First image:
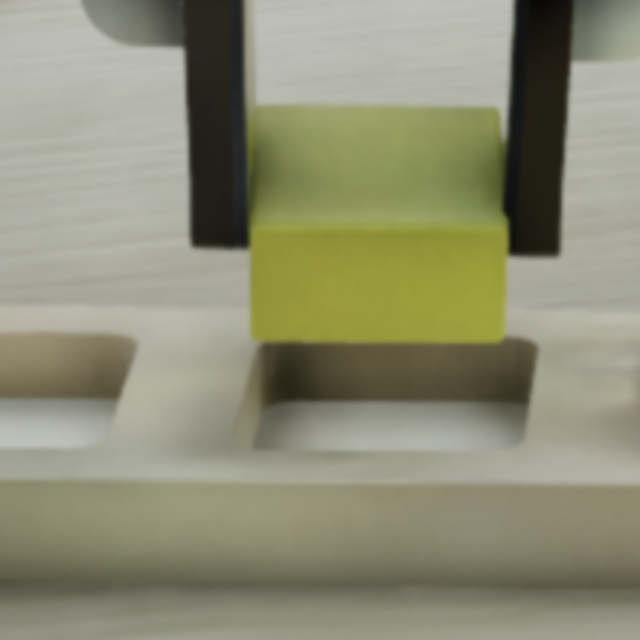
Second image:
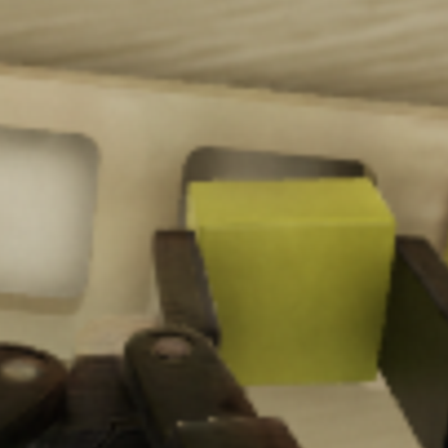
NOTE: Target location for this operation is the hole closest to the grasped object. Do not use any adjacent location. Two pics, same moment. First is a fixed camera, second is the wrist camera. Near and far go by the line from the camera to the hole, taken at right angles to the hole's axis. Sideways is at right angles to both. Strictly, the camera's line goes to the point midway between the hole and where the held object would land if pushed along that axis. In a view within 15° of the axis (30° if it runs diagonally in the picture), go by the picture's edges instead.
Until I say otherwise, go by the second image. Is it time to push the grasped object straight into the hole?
Not yet. Tilt the grasped object's tail end 9 degrees towards the camera, pivoting on its leading end. Twist it 6 degrees clockwise, as seen from its tail end. Move the grasped object 3 mm away from the camera. Then slide it straight in.
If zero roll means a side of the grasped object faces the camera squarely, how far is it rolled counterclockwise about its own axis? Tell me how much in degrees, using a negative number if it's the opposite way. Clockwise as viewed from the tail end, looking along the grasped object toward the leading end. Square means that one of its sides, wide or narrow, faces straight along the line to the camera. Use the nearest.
-21
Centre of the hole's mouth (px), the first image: [387, 391]
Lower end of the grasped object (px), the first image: [376, 281]
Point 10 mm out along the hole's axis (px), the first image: [385, 316]
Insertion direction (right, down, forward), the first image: [0.02, 0.91, 0.42]
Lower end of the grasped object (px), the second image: [273, 258]
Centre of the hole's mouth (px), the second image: [268, 246]
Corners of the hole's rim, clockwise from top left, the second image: [185, 143], [379, 163], [347, 344], [163, 326]
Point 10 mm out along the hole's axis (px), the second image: [276, 264]
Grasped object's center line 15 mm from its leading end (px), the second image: [290, 302]
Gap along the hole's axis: 14 mm
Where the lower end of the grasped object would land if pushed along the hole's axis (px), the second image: [263, 234]
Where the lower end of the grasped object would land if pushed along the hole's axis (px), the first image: [379, 383]
